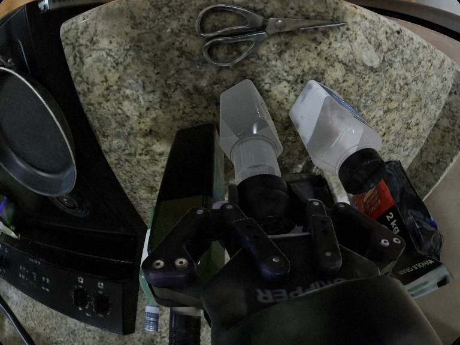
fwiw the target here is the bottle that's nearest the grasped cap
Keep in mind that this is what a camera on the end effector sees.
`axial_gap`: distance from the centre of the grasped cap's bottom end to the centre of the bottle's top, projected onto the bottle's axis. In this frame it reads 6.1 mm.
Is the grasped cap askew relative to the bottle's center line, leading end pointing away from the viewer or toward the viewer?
Toward
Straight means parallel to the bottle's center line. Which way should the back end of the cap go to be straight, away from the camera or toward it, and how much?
Toward the camera, 3.0 degrees.
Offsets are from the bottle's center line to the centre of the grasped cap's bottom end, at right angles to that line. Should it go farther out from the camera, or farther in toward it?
Farther in toward the camera, 8 mm.
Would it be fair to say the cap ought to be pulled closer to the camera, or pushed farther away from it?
pulled
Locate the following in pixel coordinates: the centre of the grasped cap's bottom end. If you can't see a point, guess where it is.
(260, 190)
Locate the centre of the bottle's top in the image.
(258, 179)
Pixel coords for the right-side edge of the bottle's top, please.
(281, 175)
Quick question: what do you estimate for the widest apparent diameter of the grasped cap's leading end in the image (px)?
52
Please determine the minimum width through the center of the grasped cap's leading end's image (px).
30
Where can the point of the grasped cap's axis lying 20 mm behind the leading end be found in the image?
(263, 209)
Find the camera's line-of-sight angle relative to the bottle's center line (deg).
49.3
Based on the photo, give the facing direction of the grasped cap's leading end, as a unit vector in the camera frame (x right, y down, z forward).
[-0.04, -0.76, 0.65]
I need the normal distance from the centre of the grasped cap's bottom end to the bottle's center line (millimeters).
8
